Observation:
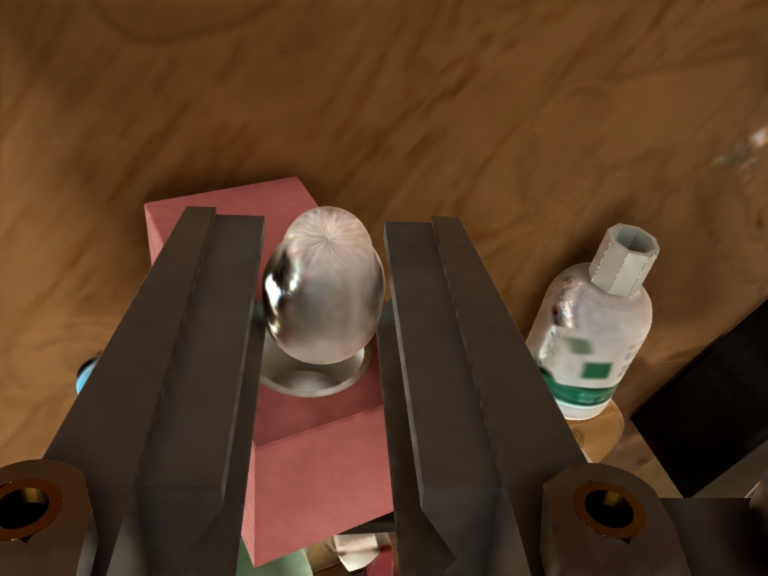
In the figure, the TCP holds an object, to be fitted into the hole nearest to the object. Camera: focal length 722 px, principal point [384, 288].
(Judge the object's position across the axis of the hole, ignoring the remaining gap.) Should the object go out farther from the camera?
Yes

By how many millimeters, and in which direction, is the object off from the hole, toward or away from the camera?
1.4 mm toward the camera

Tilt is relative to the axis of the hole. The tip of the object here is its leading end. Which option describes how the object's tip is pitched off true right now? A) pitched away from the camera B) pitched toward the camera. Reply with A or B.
A
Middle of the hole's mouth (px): [307, 347]
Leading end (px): [321, 312]
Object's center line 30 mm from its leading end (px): [332, 239]
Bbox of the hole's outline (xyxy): [250, 308, 363, 390]
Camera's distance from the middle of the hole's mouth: 13.3 cm
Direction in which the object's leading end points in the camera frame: [-0.13, 0.36, 0.93]
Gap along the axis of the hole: 10.5 mm
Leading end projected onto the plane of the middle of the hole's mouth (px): [318, 354]
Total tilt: 26.7 deg
